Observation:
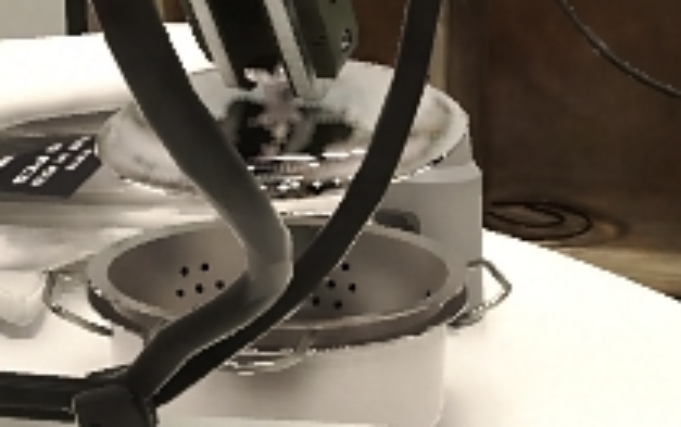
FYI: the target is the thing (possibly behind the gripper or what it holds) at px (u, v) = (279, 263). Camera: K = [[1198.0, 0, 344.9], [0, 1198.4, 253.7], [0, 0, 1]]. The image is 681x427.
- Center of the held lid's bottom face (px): (282, 129)
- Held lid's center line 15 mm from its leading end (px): (278, 74)
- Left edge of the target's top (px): (86, 262)
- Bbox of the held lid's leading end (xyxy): [95, 73, 467, 203]
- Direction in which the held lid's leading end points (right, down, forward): [0.04, 0.90, 0.44]
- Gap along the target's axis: 34.4 mm
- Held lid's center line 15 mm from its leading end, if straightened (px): (282, 72)
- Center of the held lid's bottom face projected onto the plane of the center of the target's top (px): (281, 254)
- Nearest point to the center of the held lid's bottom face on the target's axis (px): (279, 135)
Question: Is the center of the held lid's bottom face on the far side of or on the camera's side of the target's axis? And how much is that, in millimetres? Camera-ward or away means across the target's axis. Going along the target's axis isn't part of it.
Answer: Hard to tell from this view: probably between 2.0 mm to the far side and 15.0 mm to the far side. A closer look or another angle would help.
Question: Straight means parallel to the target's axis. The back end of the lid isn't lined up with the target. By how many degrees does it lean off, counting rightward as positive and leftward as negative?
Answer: -4°
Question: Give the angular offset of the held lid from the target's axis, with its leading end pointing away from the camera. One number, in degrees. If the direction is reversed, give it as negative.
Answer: 10
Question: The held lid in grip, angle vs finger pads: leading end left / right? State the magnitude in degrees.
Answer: 0°
